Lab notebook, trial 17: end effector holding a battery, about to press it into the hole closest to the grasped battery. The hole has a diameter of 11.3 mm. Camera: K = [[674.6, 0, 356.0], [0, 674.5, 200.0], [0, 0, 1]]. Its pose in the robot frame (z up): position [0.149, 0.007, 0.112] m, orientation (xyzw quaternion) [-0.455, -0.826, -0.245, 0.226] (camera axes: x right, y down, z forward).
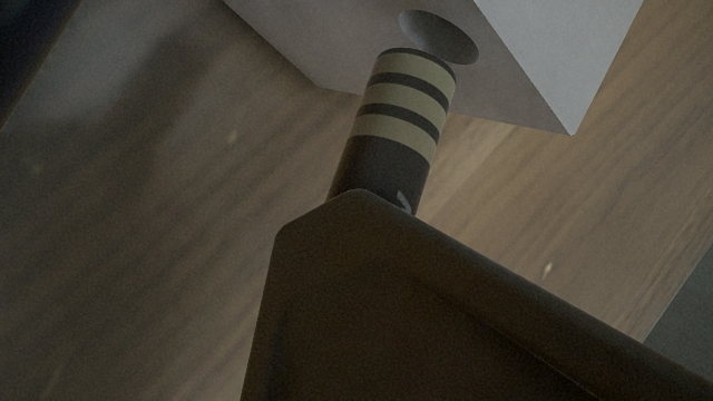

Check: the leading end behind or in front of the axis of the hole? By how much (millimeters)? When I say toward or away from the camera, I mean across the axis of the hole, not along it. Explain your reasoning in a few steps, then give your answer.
Leading end at (418, 63), hole at (438, 38)
Gap along the axis ≈ 5.0 mm
Pushed straight in, it lands at (438, 29)
Its miss has a component of 7.7 px toward the viewer
Scale that way ≈ 3.4 px/mm
Offset = 7.7 / 3.4 = 2.3 mm
Final answer: In front, 2.3 mm
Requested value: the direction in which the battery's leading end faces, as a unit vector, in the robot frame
[-0.97, -0.04, -0.23]
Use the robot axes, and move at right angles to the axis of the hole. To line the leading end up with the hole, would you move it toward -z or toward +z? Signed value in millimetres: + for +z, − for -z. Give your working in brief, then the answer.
Move to the right ≈ 0.5 mm, along [0.00, 0.80, 0.60]
Move away from the viewer ≈ 2.3 mm, along [0.00, 0.60, -0.80]
z: 0.5 × 0.6 + 2.3 × -0.8 = -1.5 mm
Final answer: -1.5
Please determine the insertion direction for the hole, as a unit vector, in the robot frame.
[-1.00, 0.00, 0.00]
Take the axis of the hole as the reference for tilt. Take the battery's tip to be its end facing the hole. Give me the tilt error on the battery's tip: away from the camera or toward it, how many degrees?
Away from the camera, 9°
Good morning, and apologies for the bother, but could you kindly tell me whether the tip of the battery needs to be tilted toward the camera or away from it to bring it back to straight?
Toward
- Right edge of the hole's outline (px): (477, 60)
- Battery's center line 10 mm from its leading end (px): (394, 135)
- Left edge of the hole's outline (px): (398, 15)
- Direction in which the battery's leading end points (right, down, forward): [0.31, -0.90, 0.30]
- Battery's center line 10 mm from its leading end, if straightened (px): (379, 133)
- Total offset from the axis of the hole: 2.3 mm
